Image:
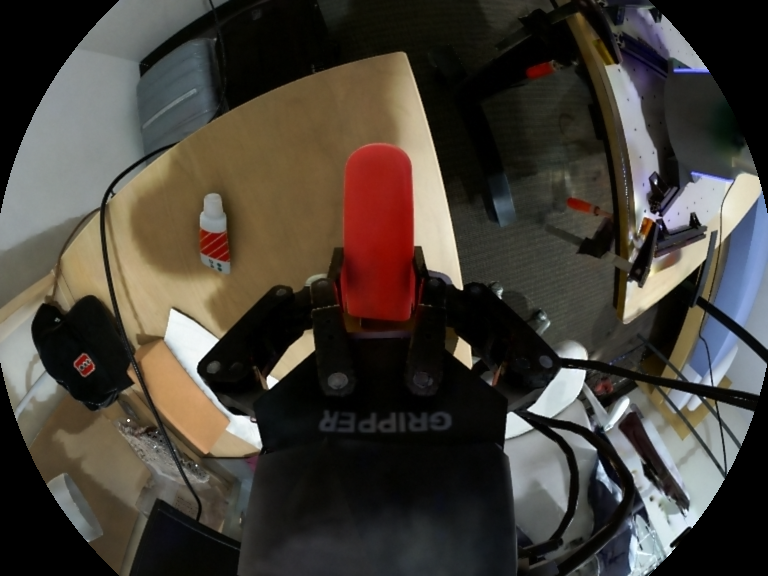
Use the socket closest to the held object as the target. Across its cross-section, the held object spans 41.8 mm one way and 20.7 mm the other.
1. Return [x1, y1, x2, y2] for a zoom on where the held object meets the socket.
[200, 110, 520, 430]
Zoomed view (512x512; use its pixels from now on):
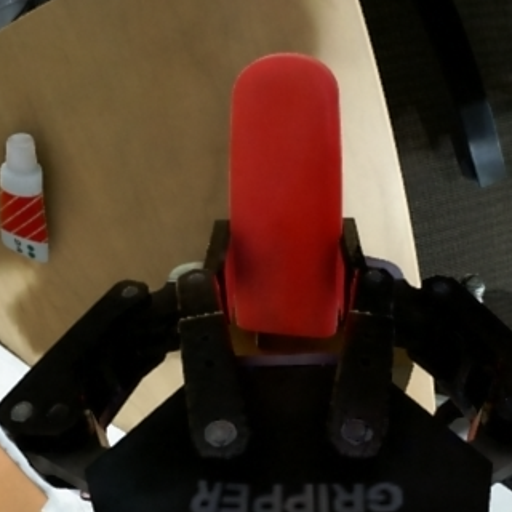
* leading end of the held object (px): [287, 318]
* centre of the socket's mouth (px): [308, 329]
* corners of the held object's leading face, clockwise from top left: [245, 298], [338, 306], [335, 339], [233, 329]
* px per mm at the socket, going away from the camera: 1.7
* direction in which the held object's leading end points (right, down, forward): [0.00, 0.80, 0.60]
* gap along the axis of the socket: 5.0 mm
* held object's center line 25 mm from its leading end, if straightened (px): [287, 271]
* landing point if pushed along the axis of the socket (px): [287, 326]
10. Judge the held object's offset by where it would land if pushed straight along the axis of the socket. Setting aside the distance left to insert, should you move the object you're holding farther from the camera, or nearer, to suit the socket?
Nearer
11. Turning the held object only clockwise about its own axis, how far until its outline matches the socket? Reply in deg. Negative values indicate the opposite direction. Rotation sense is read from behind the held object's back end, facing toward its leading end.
-11.4
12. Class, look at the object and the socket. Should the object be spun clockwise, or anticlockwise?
anticlockwise
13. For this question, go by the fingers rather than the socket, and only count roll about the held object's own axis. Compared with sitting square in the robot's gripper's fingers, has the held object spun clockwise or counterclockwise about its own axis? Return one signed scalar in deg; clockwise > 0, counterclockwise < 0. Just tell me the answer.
+9.2
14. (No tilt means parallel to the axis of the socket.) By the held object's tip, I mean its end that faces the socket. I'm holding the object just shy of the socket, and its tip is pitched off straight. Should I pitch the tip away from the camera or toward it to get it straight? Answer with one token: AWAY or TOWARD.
AWAY
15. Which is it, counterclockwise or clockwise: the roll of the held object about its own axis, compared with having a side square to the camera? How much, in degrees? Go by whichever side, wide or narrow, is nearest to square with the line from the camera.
8.9° clockwise
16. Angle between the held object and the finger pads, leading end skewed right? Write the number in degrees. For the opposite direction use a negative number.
-0.1
